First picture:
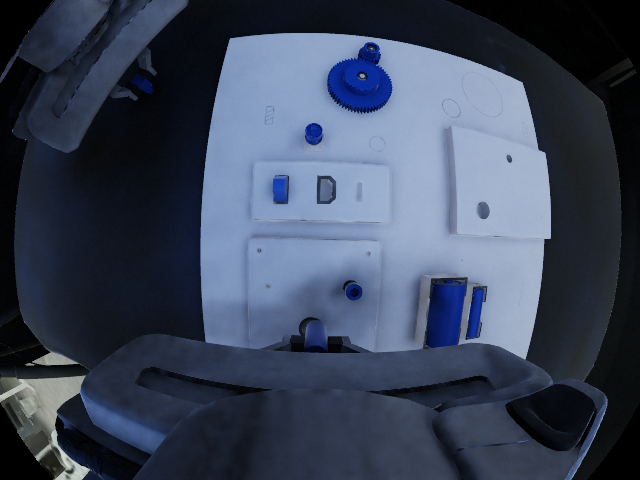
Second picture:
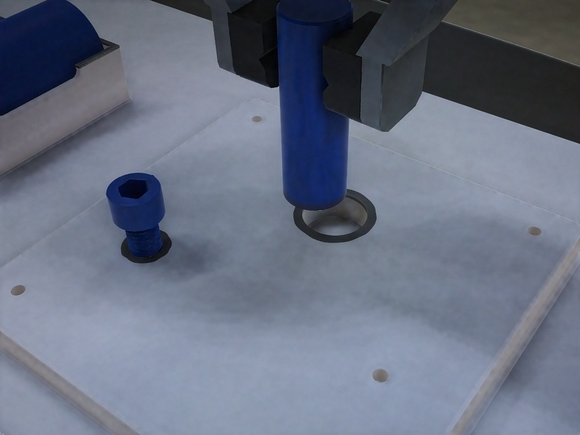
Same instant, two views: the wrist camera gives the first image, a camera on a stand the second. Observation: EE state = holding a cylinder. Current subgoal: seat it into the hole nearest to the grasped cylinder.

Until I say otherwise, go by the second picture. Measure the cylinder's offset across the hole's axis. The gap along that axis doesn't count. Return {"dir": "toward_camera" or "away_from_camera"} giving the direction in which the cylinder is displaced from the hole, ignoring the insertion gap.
{"dir": "toward_camera"}
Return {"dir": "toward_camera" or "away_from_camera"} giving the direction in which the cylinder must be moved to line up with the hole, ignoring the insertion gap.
{"dir": "away_from_camera"}
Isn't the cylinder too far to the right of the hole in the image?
No
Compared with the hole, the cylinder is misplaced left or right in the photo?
Left
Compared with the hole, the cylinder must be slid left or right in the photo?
Right
